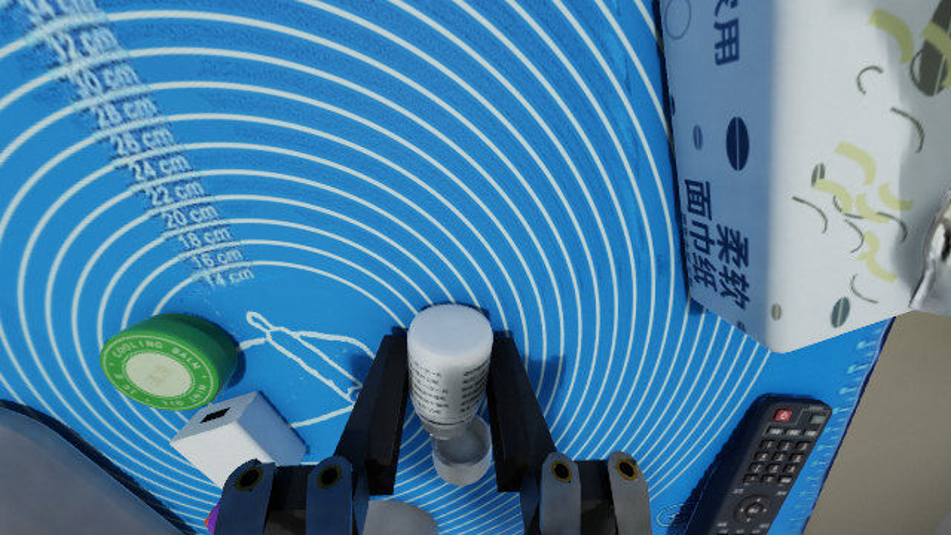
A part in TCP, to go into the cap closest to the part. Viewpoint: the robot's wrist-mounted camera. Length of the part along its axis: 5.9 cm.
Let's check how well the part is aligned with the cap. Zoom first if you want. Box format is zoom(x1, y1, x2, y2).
zoom(310, 240, 580, 510)
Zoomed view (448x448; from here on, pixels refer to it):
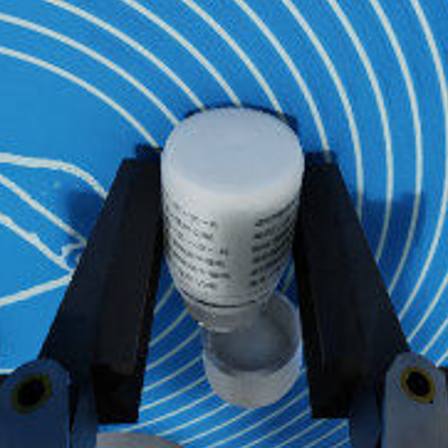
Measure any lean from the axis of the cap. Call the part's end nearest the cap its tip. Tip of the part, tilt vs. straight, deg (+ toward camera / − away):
-5°
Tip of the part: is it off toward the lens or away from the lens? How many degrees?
Away from the lens, 5°
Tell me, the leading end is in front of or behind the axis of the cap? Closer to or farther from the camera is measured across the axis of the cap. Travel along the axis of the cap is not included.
Behind
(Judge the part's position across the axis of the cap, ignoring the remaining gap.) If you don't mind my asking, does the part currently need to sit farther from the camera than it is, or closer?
closer
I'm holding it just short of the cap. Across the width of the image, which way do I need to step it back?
To the right.
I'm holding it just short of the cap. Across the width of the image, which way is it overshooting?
To the left.
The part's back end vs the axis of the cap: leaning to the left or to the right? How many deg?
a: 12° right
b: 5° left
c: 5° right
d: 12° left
c
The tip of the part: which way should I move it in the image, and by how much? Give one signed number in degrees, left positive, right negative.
-5°
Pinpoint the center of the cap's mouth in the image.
(251, 327)
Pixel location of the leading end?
(225, 293)
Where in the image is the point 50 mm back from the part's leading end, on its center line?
(233, 169)
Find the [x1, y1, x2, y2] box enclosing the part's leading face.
[184, 259, 265, 332]
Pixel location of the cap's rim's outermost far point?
(248, 290)
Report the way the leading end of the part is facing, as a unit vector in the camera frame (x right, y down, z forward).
[-0.09, 0.88, 0.46]
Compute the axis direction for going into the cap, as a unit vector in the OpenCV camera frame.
[0.02, 0.91, 0.40]
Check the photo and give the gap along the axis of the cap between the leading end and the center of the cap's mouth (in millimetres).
13.1 mm
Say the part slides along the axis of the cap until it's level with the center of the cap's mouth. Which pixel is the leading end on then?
(227, 322)
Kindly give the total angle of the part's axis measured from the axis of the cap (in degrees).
7°
